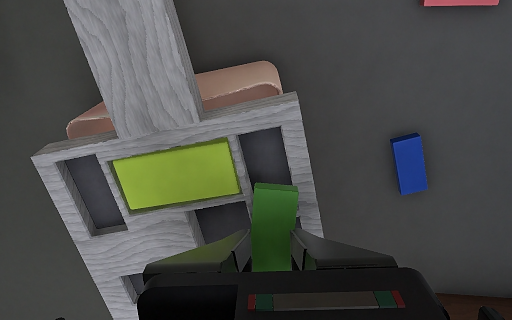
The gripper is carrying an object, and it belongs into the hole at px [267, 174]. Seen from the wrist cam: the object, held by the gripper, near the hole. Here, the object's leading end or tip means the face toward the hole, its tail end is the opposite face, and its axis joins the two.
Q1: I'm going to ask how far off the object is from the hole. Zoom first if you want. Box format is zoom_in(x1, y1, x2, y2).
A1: zoom_in(150, 20, 390, 260)
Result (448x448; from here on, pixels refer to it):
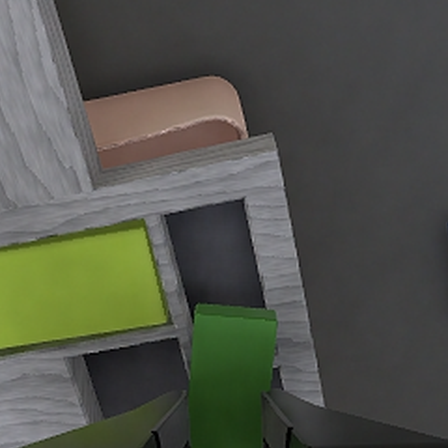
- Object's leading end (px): [228, 388]
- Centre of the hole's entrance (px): [219, 287]
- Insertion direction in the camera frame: [0.03, -0.42, 0.91]
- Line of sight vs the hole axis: 27 degrees
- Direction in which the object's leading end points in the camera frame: [0.06, -0.29, 0.96]
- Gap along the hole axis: 20.2 mm
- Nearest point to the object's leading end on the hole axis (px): [219, 326]
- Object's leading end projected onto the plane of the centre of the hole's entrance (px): [228, 344]
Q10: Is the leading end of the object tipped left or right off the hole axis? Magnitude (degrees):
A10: Right, 1 degree
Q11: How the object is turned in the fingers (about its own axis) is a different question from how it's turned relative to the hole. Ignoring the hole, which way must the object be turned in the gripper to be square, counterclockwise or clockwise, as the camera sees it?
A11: It must be turned counterclockwise in the gripper.
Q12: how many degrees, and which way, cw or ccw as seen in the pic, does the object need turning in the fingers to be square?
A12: 7° ccw
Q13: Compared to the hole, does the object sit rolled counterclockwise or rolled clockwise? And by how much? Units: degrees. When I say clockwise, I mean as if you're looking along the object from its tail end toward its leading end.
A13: Clockwise, 16 degrees
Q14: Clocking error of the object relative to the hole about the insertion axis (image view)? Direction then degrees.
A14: CW 16 deg
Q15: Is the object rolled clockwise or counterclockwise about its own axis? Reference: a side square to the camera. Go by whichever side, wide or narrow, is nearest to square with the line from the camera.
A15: Clockwise
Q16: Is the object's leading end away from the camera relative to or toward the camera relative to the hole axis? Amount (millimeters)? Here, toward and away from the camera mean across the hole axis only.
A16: Away, 17.3 mm
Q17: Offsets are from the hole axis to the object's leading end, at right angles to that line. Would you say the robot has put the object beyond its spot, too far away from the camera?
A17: Yes
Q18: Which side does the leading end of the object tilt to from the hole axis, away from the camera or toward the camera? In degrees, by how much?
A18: Away, 8 degrees
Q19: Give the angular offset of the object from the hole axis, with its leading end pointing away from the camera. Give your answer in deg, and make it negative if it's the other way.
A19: +8
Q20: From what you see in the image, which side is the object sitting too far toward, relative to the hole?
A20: The right
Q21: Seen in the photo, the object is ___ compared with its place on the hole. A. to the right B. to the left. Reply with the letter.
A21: A
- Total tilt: 8 degrees
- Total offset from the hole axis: 17.5 mm
